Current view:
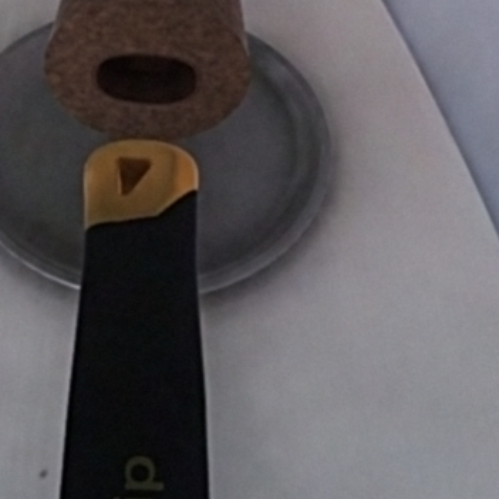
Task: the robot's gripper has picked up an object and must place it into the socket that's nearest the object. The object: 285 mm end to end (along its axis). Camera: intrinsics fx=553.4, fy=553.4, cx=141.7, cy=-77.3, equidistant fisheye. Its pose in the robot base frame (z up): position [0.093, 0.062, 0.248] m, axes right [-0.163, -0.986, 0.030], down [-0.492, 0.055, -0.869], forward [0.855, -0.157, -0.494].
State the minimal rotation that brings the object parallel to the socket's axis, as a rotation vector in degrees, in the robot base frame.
[-1, -6, -1]
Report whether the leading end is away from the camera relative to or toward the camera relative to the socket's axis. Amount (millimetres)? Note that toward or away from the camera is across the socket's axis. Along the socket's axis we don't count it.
toward, 7.7 mm
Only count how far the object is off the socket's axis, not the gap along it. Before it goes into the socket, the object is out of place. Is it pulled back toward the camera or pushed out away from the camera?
Pulled back
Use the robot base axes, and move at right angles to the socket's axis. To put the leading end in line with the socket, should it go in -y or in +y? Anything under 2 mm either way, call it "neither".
neither
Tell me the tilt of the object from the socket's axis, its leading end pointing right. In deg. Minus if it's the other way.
-1
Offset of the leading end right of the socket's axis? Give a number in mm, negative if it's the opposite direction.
0.1
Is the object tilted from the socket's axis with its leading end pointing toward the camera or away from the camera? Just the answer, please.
away
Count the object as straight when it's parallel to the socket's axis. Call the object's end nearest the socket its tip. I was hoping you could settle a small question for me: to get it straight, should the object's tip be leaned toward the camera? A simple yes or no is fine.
Yes
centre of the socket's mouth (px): (146, 80)
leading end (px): (141, 156)
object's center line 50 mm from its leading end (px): (136, 284)
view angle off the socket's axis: 46 deg
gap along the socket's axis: 44.3 mm
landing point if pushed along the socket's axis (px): (147, 66)
